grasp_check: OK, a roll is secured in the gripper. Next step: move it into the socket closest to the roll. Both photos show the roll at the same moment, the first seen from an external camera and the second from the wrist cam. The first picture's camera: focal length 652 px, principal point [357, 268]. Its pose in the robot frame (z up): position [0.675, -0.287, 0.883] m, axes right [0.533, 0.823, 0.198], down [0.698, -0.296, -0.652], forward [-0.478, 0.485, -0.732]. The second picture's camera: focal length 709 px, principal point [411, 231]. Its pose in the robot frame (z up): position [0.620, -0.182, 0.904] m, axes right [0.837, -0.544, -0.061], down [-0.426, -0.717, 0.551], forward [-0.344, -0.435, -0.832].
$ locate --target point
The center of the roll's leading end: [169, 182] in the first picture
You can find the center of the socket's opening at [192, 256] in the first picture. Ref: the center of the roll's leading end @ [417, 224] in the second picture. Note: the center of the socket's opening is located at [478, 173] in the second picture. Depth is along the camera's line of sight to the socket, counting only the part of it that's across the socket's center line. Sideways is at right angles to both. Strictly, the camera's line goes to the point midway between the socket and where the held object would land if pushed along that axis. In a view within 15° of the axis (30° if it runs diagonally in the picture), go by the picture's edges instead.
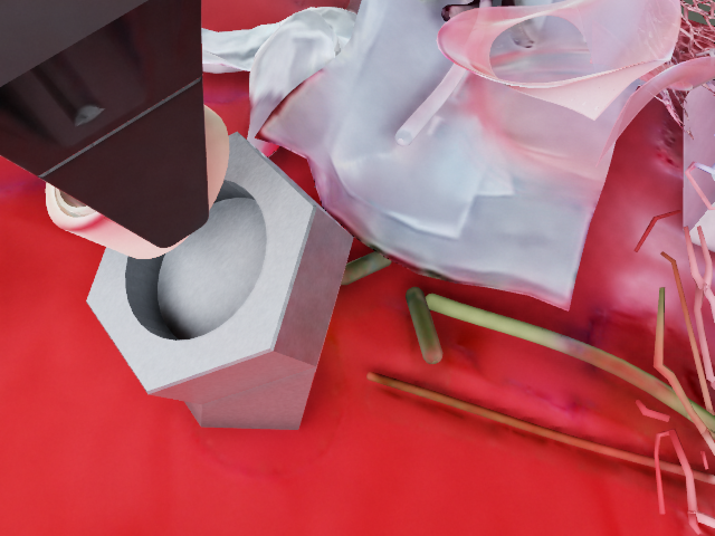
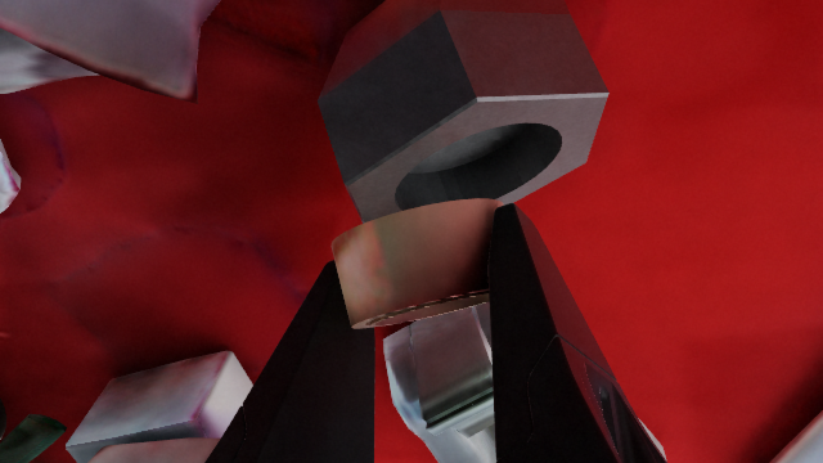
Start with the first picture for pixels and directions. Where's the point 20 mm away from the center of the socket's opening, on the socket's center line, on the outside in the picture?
[129, 224]

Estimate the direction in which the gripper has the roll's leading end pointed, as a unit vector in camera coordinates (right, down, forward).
[0.52, 0.31, 0.79]

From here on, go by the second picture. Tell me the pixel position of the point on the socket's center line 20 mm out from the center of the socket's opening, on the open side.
[513, 259]

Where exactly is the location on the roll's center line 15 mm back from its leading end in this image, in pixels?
[436, 294]

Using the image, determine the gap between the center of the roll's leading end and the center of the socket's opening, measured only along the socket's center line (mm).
6.5 mm

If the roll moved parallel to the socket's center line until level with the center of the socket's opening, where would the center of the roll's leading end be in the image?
[407, 196]

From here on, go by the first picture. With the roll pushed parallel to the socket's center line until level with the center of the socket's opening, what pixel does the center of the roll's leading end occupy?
[188, 194]

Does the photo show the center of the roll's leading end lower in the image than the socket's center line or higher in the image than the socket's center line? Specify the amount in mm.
Higher, 11.6 mm

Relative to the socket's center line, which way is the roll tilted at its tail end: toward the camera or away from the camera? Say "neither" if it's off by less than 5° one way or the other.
Away

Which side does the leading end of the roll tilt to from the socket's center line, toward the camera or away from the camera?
Toward

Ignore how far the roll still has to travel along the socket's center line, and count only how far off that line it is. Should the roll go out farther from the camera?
No

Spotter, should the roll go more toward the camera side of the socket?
Yes

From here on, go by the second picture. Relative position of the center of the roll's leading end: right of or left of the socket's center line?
Left

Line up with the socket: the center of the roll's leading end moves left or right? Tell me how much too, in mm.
Right, 15.7 mm
